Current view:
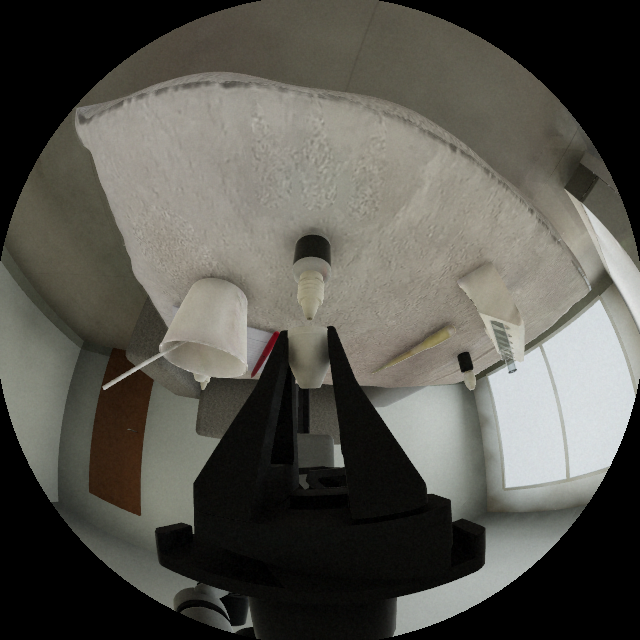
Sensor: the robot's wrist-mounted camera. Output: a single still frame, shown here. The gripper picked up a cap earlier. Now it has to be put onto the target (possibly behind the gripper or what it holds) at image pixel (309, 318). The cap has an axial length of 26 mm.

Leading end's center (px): (308, 331)
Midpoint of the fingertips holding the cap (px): (308, 334)
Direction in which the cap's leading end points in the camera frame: [-0.04, -0.95, 0.31]
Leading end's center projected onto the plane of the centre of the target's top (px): (308, 318)
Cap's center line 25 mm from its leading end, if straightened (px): (308, 384)
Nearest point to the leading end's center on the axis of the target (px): (309, 331)
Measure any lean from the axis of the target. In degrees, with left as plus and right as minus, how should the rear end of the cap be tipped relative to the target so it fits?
+2°
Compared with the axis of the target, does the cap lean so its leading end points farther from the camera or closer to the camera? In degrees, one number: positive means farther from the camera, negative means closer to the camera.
-14
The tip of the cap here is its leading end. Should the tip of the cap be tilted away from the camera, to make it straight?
Yes
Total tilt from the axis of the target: 15°
